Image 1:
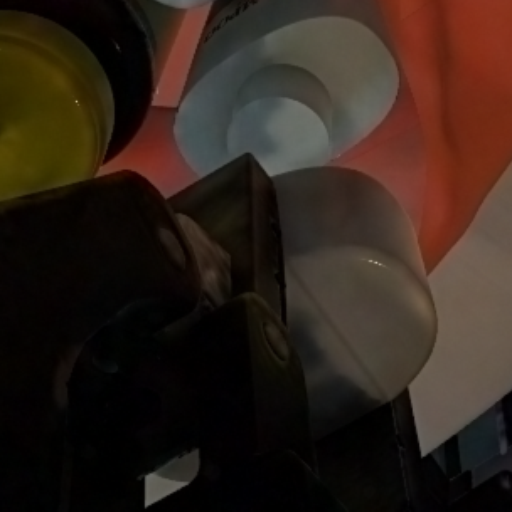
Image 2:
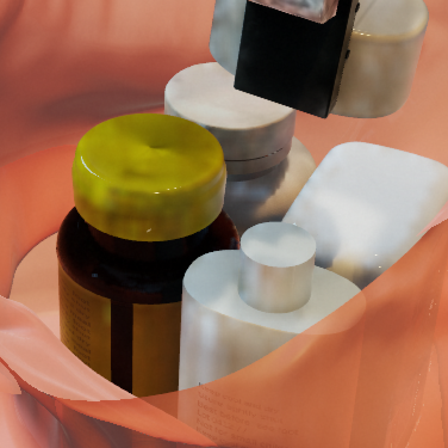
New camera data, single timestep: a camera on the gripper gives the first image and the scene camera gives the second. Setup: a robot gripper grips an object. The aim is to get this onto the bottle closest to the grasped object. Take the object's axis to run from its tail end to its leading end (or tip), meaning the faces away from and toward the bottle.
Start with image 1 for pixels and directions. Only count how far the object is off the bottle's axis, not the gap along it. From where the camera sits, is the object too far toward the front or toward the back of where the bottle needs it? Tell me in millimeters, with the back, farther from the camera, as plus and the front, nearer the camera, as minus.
-3 mm

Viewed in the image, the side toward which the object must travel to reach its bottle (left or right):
Left

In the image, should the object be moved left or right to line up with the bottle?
Left

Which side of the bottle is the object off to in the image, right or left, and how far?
Right, 1 mm

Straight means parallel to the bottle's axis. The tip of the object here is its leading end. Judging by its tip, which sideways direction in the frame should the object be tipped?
Right

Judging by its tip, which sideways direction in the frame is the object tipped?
Left

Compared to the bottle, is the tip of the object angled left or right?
Left.

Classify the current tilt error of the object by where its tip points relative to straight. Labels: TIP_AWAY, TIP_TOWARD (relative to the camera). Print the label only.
TIP_AWAY

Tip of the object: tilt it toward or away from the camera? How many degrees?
Toward, 2°

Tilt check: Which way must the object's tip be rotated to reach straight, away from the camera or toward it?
The tip must be rotated 2° toward the camera.
